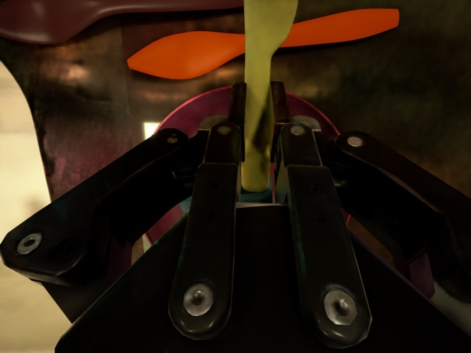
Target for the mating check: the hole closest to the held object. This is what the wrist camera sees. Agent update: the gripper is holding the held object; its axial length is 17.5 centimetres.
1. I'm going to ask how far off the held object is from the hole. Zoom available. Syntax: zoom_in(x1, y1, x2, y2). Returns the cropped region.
zoom_in(190, 110, 300, 220)
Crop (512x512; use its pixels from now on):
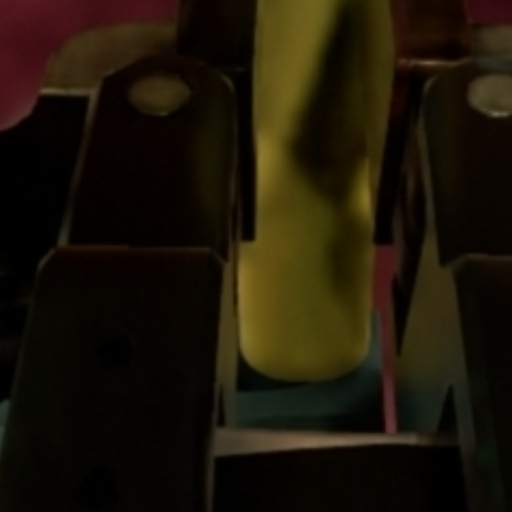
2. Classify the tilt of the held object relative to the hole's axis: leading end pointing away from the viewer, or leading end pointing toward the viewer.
Toward
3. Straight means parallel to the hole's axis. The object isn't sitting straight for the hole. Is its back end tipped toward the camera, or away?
Away
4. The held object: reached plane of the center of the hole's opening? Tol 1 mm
Yes
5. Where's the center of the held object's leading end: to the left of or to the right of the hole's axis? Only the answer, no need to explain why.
Right
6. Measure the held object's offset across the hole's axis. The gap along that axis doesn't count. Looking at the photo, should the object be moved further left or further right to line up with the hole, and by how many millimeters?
Further left, 6 mm
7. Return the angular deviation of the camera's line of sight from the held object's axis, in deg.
41
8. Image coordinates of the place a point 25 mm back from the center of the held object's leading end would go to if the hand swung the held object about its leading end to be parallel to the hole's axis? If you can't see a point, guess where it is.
[288, 270]
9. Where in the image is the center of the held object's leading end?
[303, 376]
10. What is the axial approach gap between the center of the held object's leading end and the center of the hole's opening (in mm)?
1
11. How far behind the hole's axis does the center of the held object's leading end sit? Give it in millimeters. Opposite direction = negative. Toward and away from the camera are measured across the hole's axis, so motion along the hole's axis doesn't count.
-4
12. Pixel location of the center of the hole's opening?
[263, 367]
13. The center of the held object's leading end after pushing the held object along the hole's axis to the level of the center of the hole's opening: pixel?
[304, 378]
